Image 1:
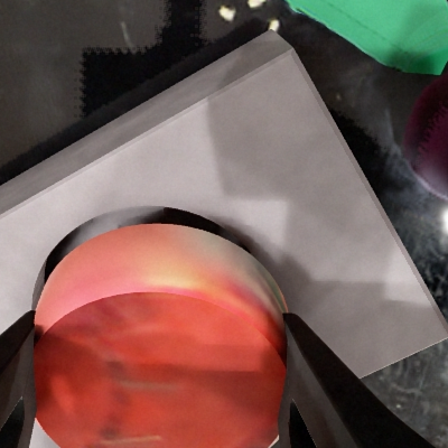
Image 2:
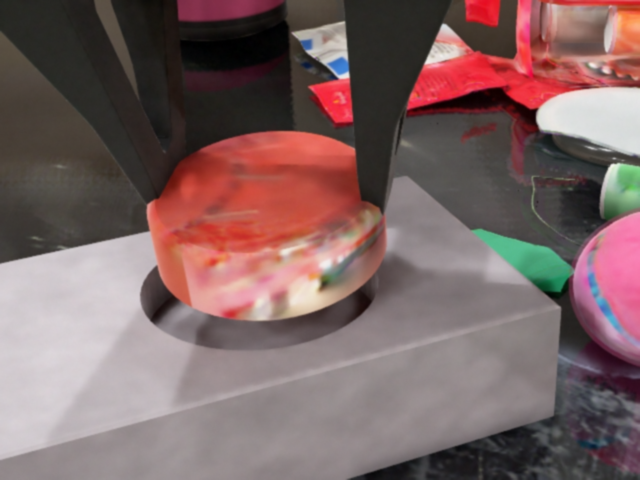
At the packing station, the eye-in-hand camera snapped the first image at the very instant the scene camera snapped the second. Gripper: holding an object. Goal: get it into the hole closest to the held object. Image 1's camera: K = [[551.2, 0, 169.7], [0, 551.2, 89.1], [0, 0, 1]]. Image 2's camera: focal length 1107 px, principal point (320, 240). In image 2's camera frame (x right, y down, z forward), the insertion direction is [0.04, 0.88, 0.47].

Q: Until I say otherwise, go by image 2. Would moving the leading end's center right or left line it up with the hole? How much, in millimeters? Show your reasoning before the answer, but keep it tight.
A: Leading end at (273, 252), hole at (259, 283)
Gap along the axis ≈ 6.2 mm
Pushed straight in, it lands at (274, 276)
Its miss has a component of 15.7 px right
Scale that way ≈ 4.35 px/mm
Offset = 15.7 / 4.35 = 3.6 mm
Final answer: 3.6 mm left

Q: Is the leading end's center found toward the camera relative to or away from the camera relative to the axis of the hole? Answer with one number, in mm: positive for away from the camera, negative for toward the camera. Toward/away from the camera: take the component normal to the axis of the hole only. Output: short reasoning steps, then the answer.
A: Image 2: leading end at (273, 252), hole at (259, 283)
Image 1: leading end at (163, 321), hole at (151, 317)
Let g be the gap along the axis, d the offset away from image 2's camera, and s the offset to the right in image 2
s ≈ 3.6 mm
In image 2 it looks 6.8 mm out along the axis: 0.86 g + 0.5 d = 6.8
In image 1 it looks 0.6 mm out along the axis: 0.59 g - 0.76 d - 0.26 s = 0.6
Solving: g = 6.3 mm, d = 2.8 mm
Final answer: +2.8

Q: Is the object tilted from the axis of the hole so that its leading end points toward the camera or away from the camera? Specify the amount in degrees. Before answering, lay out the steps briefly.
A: Leading end at (273, 252)
10 mm back along its center line: (268, 217)
If it were straight, that would be at (270, 213)
The difference has a component of 2.6 px toward the camera
At about 2.01 px/mm, that's 2.6 / 2.01 = 1.3 mm
Its rear end leans asin(1.3 / 10) = 7° that way, so its leading end points away from the camera
Final answer: 7° away

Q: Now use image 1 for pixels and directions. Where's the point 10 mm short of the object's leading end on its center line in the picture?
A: (160, 360)

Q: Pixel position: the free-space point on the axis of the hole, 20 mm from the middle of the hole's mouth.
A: (145, 384)

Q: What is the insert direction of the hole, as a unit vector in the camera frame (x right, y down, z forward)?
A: [0.03, -0.24, 0.97]

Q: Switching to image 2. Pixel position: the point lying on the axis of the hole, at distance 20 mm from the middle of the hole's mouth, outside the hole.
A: (253, 205)

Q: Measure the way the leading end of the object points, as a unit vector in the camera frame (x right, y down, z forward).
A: [0.09, 0.81, 0.58]

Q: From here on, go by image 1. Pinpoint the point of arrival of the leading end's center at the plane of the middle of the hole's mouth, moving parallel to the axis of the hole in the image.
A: (164, 303)

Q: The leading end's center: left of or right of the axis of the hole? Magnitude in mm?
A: 2.6 mm right

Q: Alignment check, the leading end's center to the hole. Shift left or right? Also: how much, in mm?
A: 2.6 mm left
